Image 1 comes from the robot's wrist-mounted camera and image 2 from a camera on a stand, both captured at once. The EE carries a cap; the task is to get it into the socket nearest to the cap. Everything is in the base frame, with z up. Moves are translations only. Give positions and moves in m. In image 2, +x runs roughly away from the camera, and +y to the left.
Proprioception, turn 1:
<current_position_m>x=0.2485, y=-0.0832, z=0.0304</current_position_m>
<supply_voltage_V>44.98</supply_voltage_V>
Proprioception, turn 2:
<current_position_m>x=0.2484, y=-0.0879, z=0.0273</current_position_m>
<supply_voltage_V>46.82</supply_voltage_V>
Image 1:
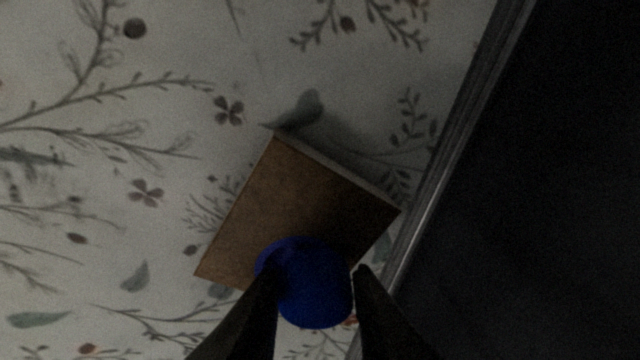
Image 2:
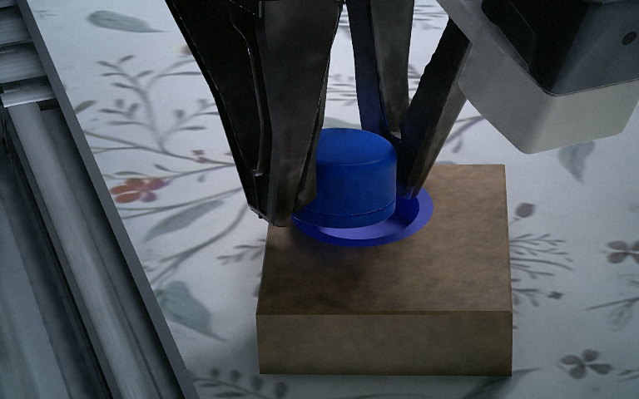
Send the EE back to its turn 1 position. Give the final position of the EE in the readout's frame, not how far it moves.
x=0.2485, y=-0.0832, z=0.0304
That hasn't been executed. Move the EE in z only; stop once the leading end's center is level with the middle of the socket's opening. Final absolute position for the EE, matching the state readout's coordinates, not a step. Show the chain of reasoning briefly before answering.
Now at x=0.2484, y=-0.0879, z=0.0273
Move by x=0.0000, y=0.0000, z=-0.0051
x: 0.2484 + 0.0000 = 0.2484
y: -0.0879 + 0.0000 = -0.0879
z: 0.0273 - 0.0051 = 0.0222
Answer: x=0.2484, y=-0.0879, z=0.0222
